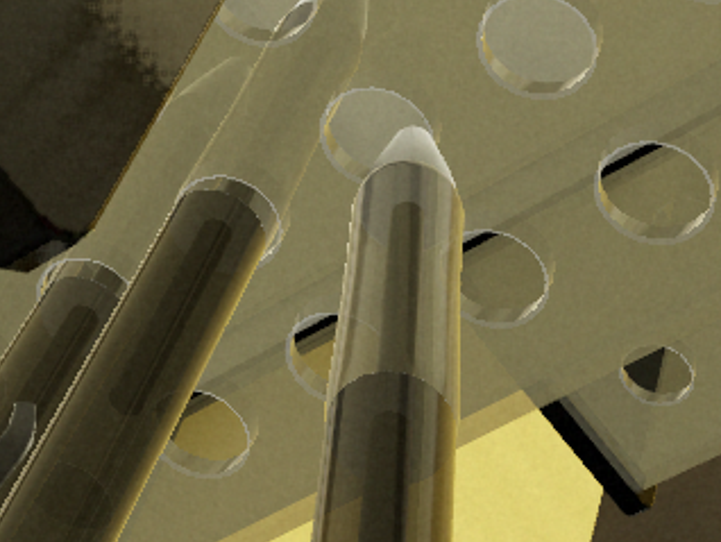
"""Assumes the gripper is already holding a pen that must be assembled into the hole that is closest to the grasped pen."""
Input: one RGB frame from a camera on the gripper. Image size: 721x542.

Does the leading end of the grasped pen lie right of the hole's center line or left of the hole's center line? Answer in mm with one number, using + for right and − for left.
3
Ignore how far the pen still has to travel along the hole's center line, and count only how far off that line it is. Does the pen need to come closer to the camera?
No.
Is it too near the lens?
Yes
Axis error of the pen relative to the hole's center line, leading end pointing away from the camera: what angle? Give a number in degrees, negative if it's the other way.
8.7
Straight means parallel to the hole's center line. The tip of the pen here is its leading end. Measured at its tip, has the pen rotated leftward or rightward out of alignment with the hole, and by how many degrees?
Leftward, 7.7°
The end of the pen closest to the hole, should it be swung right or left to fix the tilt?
It should be swung right.
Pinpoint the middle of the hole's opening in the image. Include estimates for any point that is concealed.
(376, 138)
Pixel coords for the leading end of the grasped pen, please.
(413, 138)
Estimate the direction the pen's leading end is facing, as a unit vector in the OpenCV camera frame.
[0.13, -0.31, 0.94]
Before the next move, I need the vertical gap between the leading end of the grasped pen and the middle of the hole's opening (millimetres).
2 mm
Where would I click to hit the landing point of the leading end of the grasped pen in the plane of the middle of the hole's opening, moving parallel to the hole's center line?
(418, 127)
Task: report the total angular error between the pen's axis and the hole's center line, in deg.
11.6°
